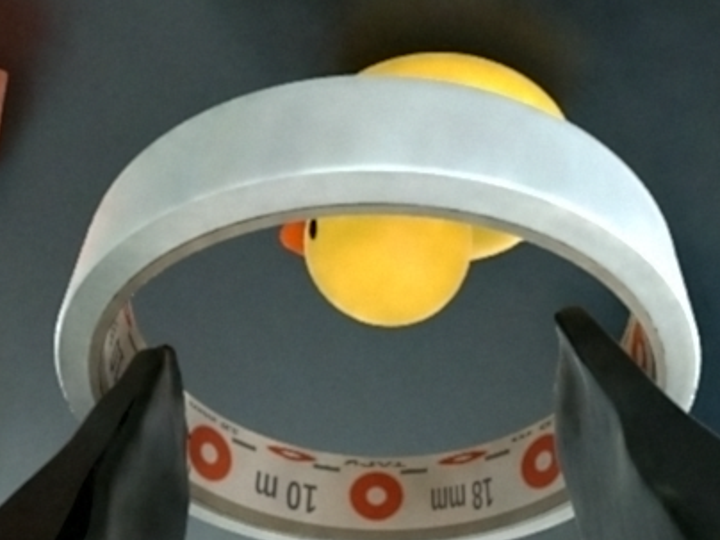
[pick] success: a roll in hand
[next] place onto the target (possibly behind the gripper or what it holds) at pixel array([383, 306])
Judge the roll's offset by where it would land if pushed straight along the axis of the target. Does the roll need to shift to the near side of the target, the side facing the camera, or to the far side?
far
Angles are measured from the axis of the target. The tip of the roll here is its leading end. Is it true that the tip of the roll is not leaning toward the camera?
Yes
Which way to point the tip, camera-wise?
Toward the camera.
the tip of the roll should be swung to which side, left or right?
right
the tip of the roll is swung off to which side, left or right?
left
